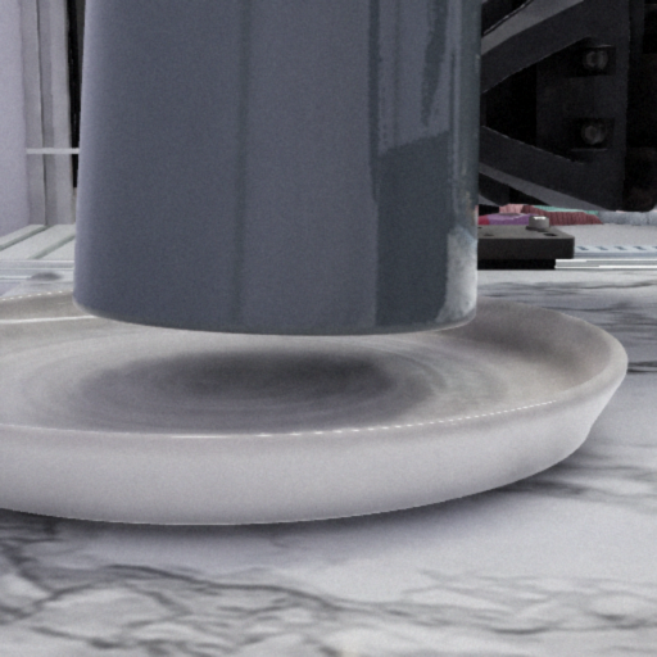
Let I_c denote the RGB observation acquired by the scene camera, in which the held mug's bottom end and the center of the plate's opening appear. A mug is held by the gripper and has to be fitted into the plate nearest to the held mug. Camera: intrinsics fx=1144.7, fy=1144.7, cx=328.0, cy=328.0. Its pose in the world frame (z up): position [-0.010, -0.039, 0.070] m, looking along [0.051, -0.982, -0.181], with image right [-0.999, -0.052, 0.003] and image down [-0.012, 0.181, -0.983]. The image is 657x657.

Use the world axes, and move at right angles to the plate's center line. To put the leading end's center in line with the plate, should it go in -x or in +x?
+x
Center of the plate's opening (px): (233, 333)
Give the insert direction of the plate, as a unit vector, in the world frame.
[0.00, 0.00, -1.00]
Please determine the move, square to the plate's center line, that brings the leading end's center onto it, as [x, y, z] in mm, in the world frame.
[10.2, 0.7, 0.0]
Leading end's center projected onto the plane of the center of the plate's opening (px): (275, 333)
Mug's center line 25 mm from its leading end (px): (279, 206)
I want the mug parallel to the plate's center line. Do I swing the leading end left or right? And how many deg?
2.2° right
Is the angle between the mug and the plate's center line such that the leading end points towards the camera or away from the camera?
Towards
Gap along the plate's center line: 5.7 mm
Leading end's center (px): (275, 310)
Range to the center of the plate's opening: 27.9 cm
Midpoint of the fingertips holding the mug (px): (397, 111)
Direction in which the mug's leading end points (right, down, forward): [-0.04, 0.99, 0.13]
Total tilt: 3.8°
